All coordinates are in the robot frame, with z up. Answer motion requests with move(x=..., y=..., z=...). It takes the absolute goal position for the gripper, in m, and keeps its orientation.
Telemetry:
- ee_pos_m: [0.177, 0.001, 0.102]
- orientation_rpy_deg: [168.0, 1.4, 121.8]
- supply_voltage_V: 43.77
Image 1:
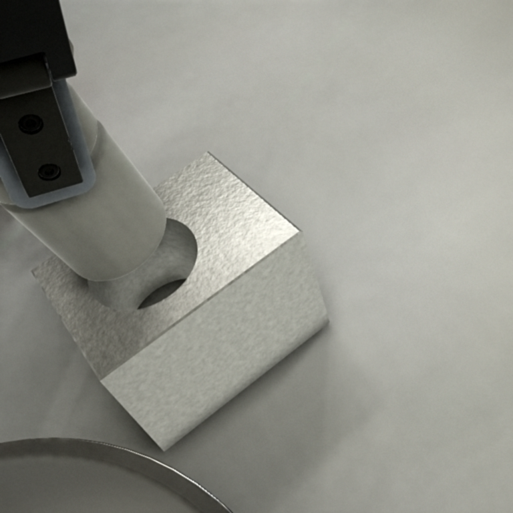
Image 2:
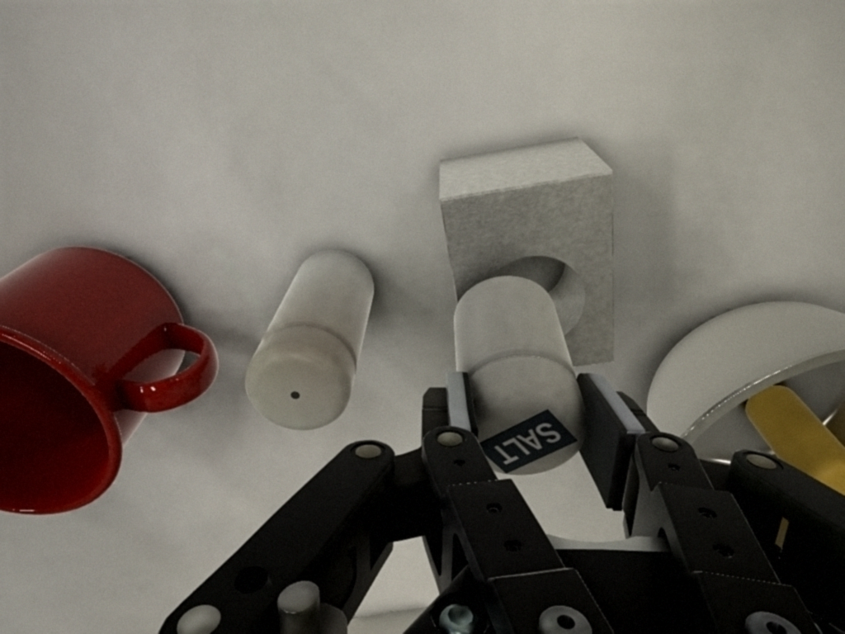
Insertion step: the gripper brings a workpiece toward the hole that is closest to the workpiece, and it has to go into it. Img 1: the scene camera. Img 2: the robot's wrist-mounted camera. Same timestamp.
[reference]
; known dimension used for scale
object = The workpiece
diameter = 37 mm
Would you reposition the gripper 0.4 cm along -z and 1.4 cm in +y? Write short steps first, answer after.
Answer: Now at [0.177, 0.001, 0.102]
Move by [0.000, 0.014, -0.004]
x: 0.177 + 0.000 = 0.177
y: 0.001 + 0.014 = 0.015
z: 0.102 - 0.004 = 0.098
Answer: move(x=0.177, y=0.015, z=0.098)
